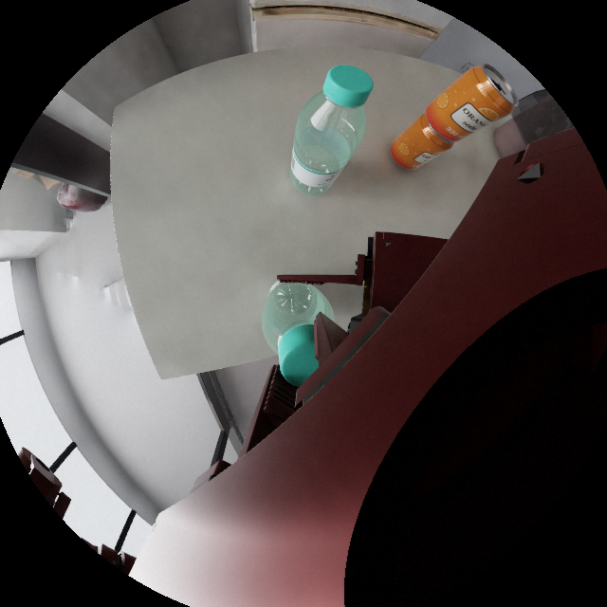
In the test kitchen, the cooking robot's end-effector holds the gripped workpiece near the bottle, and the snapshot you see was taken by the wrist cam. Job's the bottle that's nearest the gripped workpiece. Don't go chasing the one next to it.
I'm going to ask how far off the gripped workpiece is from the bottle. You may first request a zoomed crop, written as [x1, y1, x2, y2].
[260, 310, 360, 410]
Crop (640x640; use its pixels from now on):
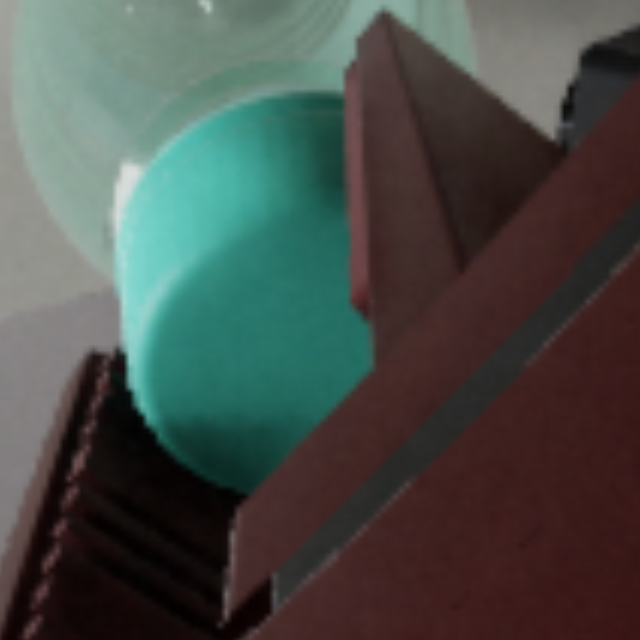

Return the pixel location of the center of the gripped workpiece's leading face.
[298, 250]

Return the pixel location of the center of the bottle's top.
[282, 224]

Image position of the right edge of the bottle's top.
[445, 177]

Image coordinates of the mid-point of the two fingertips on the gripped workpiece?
[314, 279]

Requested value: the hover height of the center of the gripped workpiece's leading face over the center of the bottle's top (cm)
1.16

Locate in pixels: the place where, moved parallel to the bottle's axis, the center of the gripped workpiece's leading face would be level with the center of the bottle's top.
[285, 205]

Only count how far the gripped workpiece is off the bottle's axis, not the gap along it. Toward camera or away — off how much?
1.9 mm toward the camera.

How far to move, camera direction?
1.9 mm away from the camera.

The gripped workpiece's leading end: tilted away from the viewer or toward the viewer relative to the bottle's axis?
toward

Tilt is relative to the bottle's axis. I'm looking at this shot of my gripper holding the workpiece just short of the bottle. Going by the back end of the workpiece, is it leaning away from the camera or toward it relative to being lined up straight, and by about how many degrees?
Away from the camera, 11°
